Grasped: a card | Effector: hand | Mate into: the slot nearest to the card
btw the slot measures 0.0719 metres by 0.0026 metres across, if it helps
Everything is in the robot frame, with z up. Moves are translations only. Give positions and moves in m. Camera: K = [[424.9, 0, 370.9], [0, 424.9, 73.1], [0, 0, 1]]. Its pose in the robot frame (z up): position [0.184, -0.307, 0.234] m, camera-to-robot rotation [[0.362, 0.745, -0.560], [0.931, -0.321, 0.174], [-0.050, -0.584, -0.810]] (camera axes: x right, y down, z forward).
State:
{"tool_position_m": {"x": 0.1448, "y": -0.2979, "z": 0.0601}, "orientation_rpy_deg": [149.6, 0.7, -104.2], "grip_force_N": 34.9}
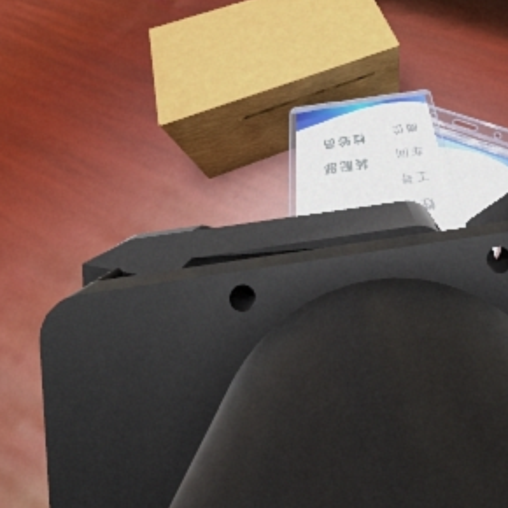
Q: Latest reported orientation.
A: [149.6, 0.7, -104.2]
